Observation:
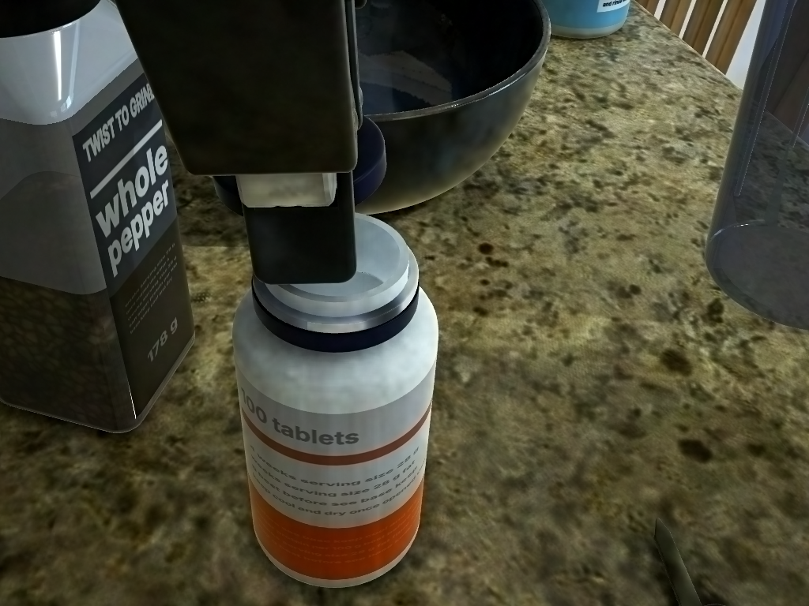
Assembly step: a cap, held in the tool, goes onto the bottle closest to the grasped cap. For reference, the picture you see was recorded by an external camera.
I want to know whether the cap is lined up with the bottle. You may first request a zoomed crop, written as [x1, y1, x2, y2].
[100, 60, 460, 420]
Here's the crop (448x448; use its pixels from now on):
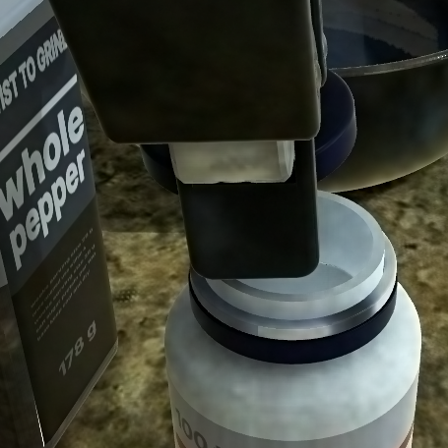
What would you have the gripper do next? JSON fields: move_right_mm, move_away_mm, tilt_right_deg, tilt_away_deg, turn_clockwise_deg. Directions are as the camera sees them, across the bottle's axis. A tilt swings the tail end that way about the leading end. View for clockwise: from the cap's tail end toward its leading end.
{"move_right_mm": 7.4, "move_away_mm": -12.4, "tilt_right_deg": 7, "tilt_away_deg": 1, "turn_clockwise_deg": 0}
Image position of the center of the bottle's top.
(293, 241)
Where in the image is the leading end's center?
(250, 139)
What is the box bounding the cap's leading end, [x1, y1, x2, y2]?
[142, 81, 356, 205]
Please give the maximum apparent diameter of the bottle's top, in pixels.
184 px
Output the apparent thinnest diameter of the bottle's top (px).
114 px
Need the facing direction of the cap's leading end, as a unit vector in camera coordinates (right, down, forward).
[0.07, 0.73, 0.68]
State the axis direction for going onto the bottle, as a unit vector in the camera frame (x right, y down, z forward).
[-0.05, 0.75, 0.66]
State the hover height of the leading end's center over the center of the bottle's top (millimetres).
13.8 mm
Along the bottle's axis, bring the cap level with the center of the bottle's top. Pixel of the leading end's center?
(252, 200)
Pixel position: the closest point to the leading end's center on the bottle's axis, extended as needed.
(293, 178)
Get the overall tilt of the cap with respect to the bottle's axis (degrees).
7°
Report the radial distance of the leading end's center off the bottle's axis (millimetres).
14.5 mm
